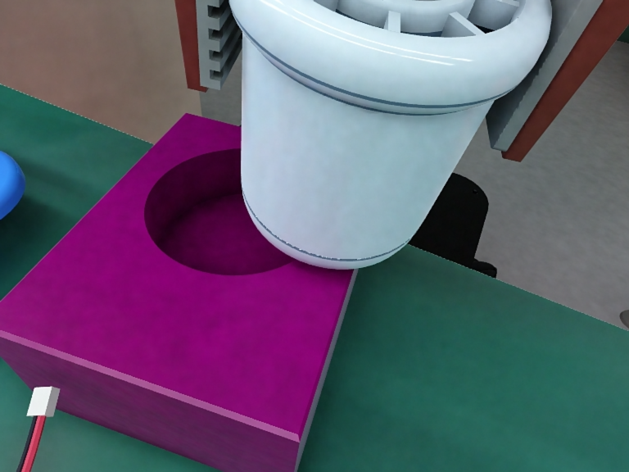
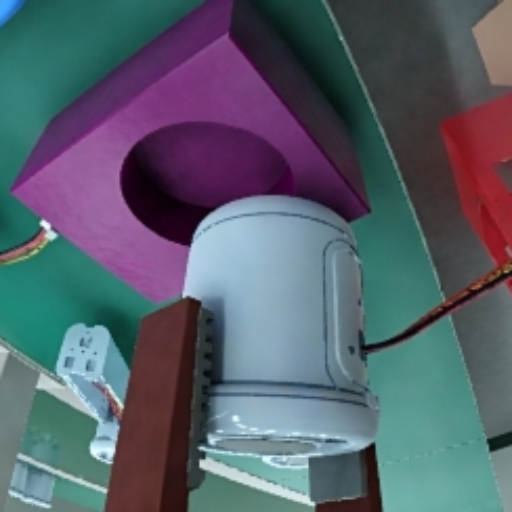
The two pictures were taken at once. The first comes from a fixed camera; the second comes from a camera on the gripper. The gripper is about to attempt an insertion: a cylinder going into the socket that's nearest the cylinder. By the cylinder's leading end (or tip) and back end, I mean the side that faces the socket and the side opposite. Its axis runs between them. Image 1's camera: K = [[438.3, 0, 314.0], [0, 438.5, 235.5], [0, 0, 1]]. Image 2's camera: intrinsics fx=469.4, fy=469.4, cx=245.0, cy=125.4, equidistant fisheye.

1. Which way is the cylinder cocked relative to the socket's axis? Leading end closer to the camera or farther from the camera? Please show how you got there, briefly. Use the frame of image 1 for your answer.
Leading end at [331, 198]
50 mm back along its center line: [376, 34]
If it were straight, that would be at [359, 15]
The difference has a component of 15.3 px closer to the camera
At about 2.11 px/mm, that's 15.3 / 2.11 = 7.3 mm
Its back end leans asin(7.3 / 50) = 8° that way, so its leading end points farther from the camera
Answer: farther

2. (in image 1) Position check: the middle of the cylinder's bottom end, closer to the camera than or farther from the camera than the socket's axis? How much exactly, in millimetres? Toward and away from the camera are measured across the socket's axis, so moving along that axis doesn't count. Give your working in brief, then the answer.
Image 1: leading end at [331, 198], socket at [239, 203]
Image 2: leading end at [274, 239], socket at [206, 192]
Let g be the gap along the axis, d the offset away from image 1's camera, and s the offset to the right in image 1
s ≈ 26.1 mm
In image 1 it looks 0.3 mm out along the axis: 0.73 g + 0.68 d - 0.09 s = 0.3
In image 2 it looks 11.9 mm out along the axis: 0.69 g - 0.64 d + 0.34 s = 11.9
Solving: g = 4.0 mm, d = -0.4 mm
Answer: closer, 0.4 mm

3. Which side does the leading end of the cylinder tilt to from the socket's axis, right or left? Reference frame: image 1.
left
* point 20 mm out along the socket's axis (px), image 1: [236, 145]
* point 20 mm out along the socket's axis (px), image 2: [199, 244]
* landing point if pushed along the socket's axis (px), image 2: [274, 229]
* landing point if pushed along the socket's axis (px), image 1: [329, 209]
